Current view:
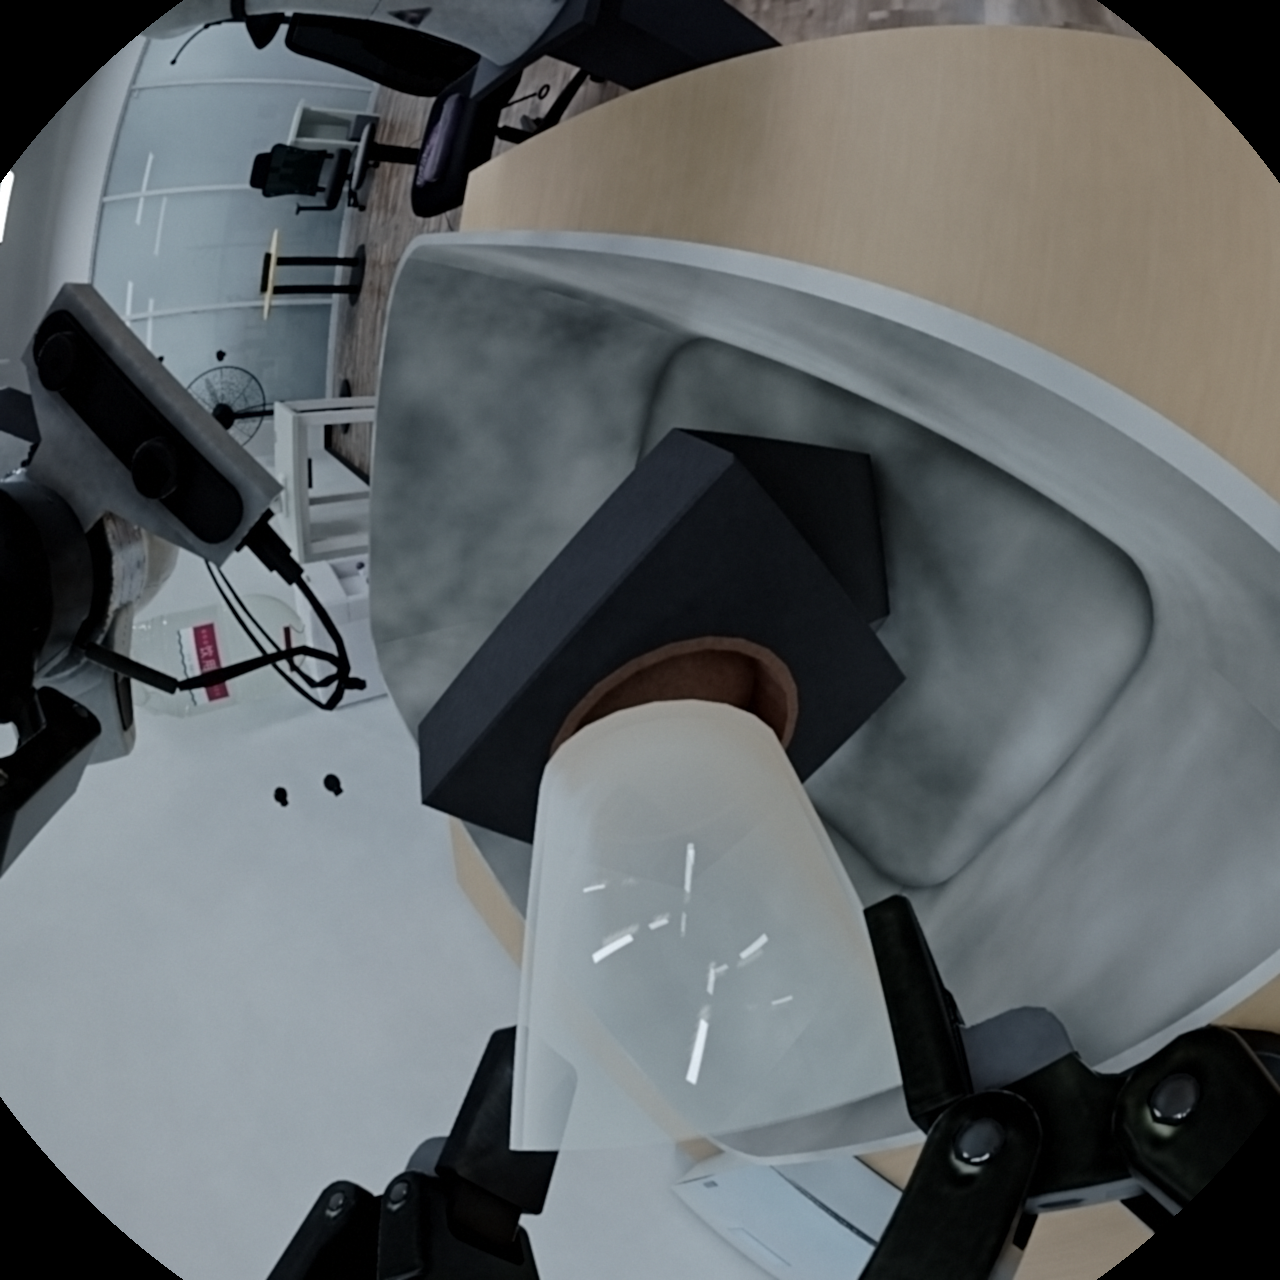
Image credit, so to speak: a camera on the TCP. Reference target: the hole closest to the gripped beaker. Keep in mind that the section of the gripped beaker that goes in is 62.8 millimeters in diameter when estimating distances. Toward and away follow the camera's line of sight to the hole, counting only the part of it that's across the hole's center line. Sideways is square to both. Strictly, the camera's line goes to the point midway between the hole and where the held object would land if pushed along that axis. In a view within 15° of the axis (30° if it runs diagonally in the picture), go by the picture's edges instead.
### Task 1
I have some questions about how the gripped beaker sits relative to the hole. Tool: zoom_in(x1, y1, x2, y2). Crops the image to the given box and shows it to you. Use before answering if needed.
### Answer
zoom_in(290, 450, 1010, 1170)
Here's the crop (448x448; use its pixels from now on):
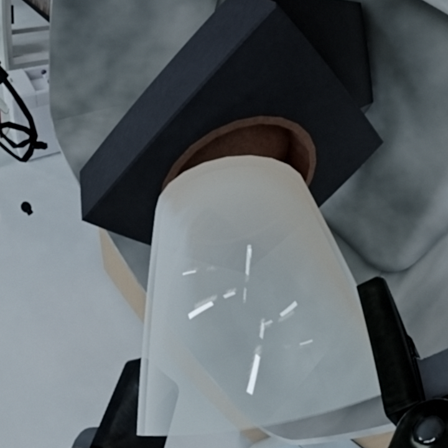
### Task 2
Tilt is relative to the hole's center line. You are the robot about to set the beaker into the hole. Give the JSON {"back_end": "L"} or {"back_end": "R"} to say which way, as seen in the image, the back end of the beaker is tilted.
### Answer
{"back_end": "L"}
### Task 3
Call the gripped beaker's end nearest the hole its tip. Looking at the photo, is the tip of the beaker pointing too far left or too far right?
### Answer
It's pointing too far right.
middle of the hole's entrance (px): (243, 189)
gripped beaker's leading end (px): (233, 210)
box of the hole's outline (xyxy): [167, 123, 309, 240]
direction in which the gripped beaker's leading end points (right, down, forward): [-0.12, -0.60, 0.79]
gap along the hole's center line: 9.2 mm
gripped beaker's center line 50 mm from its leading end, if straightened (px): (292, 319)
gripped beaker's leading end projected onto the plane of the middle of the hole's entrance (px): (225, 195)
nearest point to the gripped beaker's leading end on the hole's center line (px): (252, 204)
